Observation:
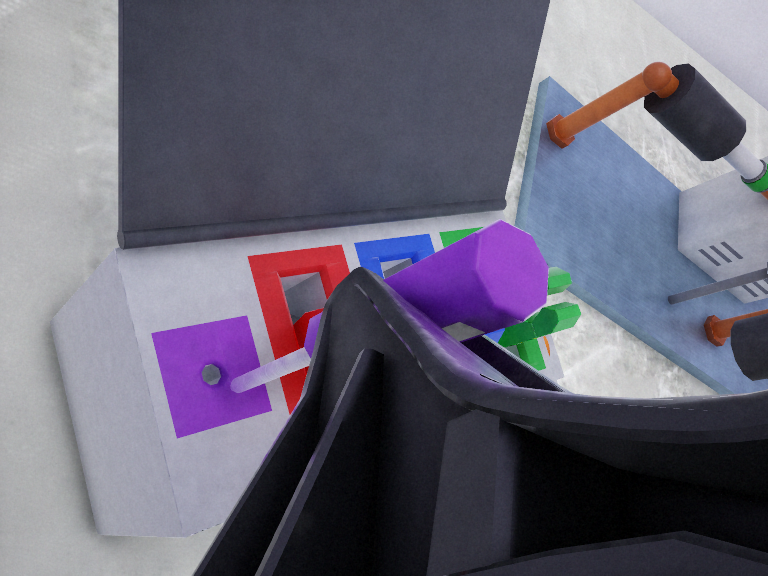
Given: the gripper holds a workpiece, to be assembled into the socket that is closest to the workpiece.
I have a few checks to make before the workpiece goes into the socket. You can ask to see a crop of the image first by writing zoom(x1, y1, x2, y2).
zoom(160, 320, 280, 440)
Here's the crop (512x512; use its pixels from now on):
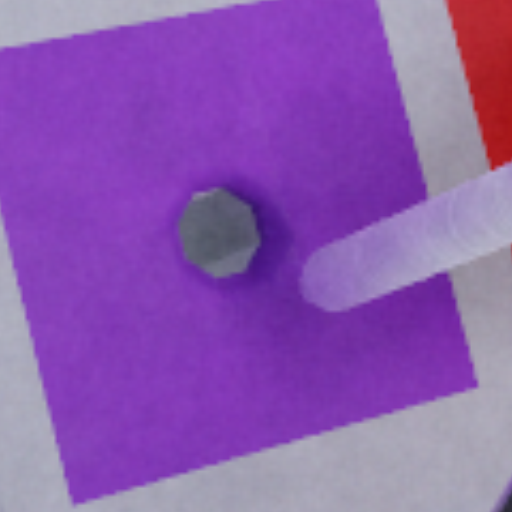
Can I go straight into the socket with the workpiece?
No. Tilt the workpiece's tail end 3 deg to the far side, pivoting on its leading end. Move the workpiece 6.7 mm toward the top of the picture and 3.5 mm to the near side. Then slide it straight in.
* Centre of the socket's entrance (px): (230,228)
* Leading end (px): (315,286)
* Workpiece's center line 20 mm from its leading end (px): (415,244)
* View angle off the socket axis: 24 deg
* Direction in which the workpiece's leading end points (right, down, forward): [-0.53, 0.27, 0.80]
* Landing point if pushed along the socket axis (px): (301,291)
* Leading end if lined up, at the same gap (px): (242,222)
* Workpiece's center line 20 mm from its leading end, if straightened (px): (430,242)
